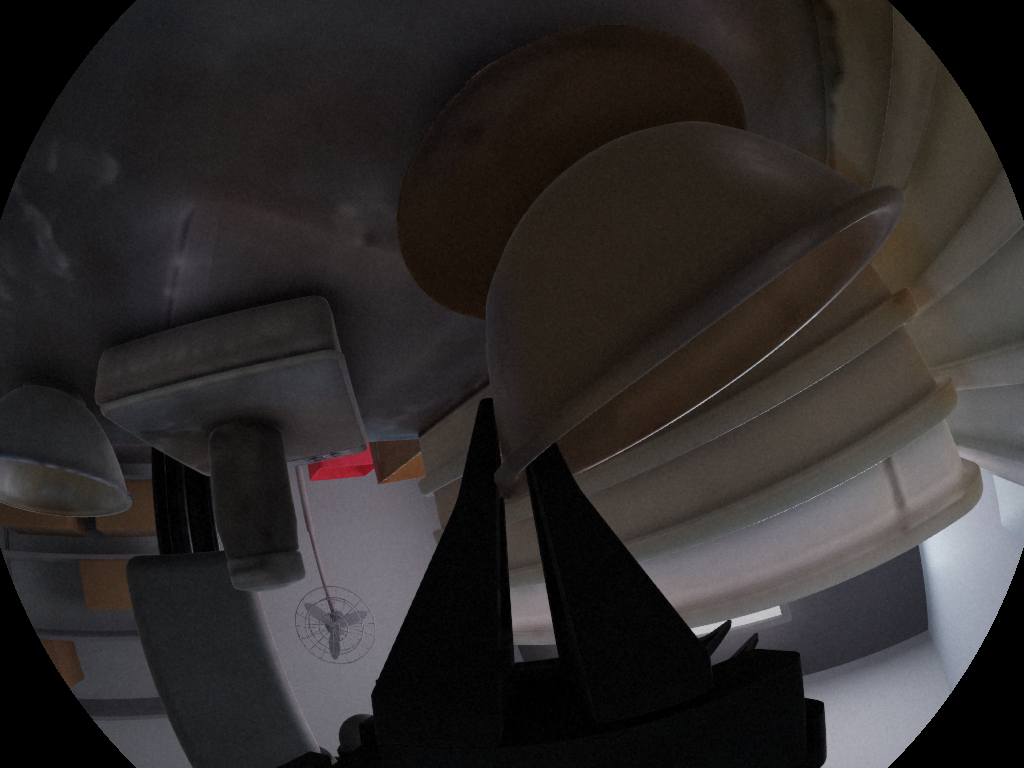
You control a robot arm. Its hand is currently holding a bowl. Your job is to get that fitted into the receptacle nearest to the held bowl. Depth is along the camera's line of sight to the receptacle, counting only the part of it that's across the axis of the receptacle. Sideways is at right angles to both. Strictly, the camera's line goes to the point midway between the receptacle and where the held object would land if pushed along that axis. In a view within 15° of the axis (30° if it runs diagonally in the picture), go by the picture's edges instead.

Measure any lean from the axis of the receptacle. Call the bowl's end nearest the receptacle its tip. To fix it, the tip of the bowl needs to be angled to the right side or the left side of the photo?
It needs to be angled to the right side.

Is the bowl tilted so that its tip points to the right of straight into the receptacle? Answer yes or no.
no

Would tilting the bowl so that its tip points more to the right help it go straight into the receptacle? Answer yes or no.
yes

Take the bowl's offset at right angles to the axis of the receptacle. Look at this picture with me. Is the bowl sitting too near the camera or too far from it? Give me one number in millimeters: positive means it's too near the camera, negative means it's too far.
-10.4 mm

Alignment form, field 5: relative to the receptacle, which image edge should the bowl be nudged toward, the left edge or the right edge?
Left edge
